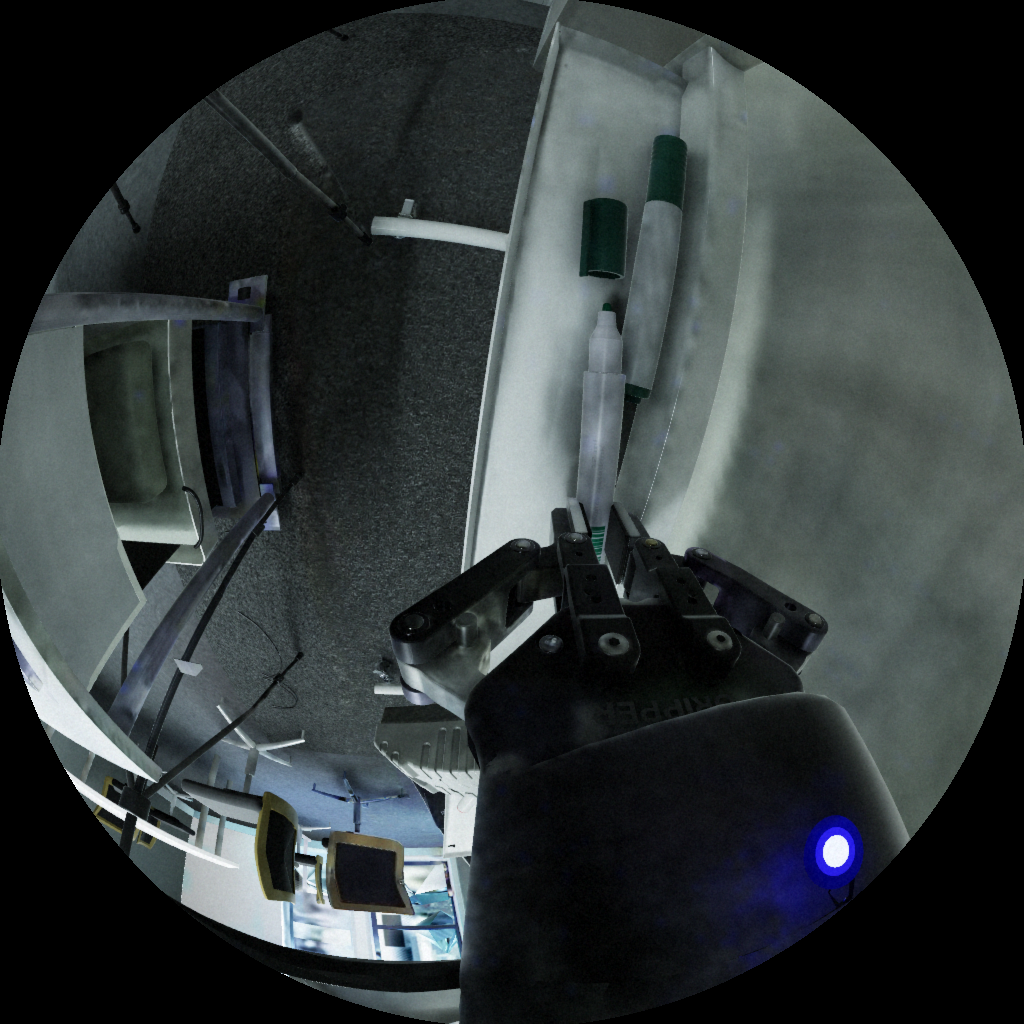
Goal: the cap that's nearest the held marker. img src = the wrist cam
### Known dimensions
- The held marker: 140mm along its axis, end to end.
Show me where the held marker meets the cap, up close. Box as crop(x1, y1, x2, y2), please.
crop(560, 230, 690, 360)
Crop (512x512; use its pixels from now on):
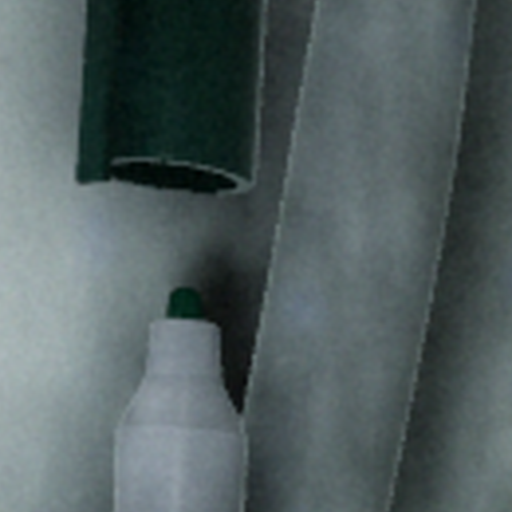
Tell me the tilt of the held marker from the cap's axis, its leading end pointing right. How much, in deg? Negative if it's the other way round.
-3
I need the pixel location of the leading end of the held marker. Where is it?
(185, 287)
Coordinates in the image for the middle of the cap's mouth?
(171, 177)
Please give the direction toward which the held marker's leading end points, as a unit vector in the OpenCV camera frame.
[0.01, -0.92, -0.39]
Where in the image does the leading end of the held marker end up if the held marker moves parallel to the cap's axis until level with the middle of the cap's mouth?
(194, 178)
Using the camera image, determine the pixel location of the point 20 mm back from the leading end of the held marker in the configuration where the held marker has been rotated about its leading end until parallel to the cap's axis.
(168, 469)
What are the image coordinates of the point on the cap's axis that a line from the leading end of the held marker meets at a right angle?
(162, 285)
